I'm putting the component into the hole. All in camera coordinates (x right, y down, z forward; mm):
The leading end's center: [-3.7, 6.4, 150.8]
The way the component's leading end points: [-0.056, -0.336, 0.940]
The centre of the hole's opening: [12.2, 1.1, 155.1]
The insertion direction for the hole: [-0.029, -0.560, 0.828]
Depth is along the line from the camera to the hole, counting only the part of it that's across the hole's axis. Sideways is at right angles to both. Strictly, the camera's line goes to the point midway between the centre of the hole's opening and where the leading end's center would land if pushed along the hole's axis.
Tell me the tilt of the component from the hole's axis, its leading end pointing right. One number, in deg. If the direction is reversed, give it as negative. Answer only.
-2.9

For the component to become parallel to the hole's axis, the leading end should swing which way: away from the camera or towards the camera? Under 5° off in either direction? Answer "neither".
Towards

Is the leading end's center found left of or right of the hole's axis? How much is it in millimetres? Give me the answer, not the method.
Left, 16.2 mm
